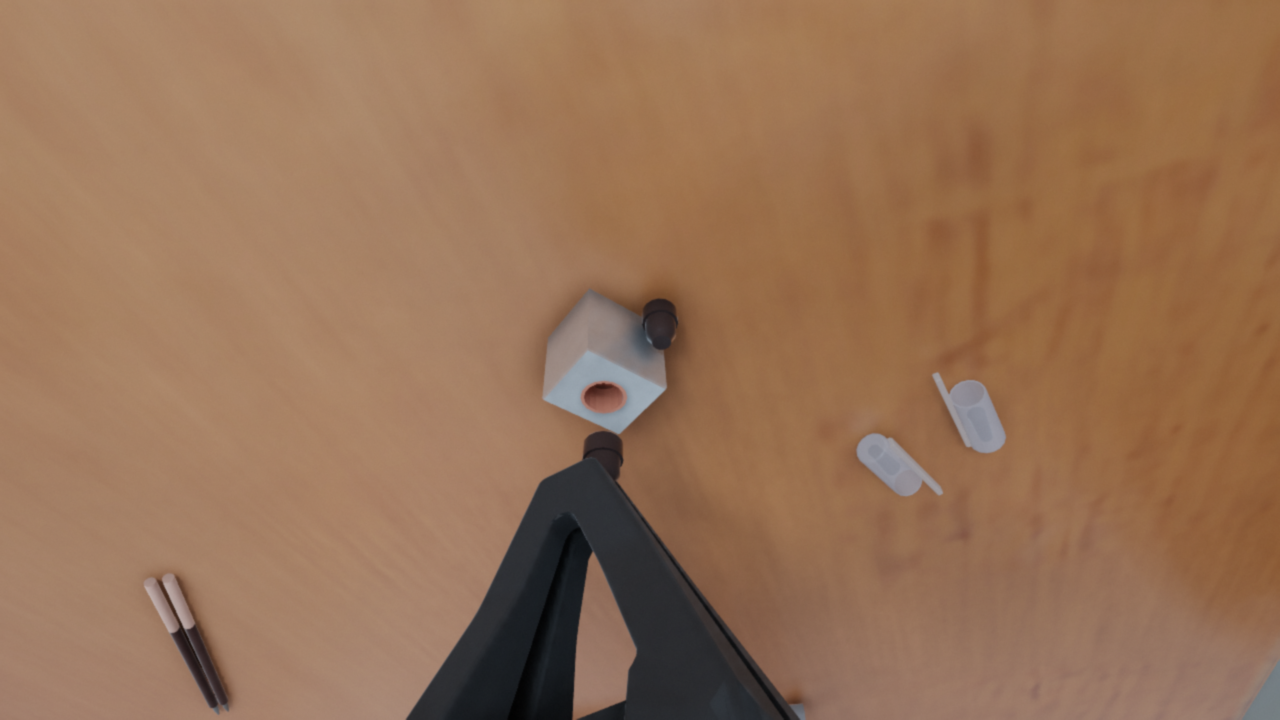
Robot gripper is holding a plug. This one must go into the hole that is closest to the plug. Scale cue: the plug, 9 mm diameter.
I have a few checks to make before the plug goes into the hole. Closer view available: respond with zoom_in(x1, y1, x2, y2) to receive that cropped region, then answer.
zoom_in(550, 340, 710, 500)
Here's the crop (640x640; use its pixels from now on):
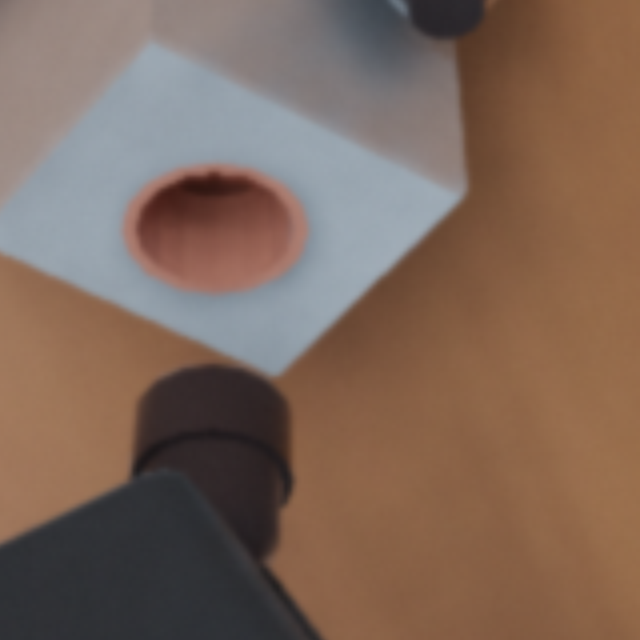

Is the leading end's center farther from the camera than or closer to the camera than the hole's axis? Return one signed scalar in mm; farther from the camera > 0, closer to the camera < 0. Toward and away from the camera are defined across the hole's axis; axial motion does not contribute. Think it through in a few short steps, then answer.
Leading end at (213, 405), hole at (215, 230)
Gap along the axis ≈ 16.5 mm
Pushed straight in, it lands at (214, 200)
Its miss has a component of 29.4 px closer to the camera
Scale that way ≈ 11.47 px/mm
Offset = 29.4 / 11.47 = 2.6 mm
Answer: -2.6

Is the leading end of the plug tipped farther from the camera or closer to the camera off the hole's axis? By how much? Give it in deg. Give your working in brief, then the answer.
If it were straight, the plug would be seen about 49° from end-on
It's seen about 50° from end-on
Its back end leans 50 - 49 = 1° farther from the camera, so its leading end points closer to the camera
Answer: Closer, 1°

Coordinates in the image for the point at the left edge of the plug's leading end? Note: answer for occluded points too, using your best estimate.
(132, 404)

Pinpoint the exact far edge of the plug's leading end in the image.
(212, 456)

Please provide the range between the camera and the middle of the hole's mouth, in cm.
18.0 cm

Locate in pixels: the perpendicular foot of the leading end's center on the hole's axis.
(213, 434)

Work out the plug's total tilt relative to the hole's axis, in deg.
1°
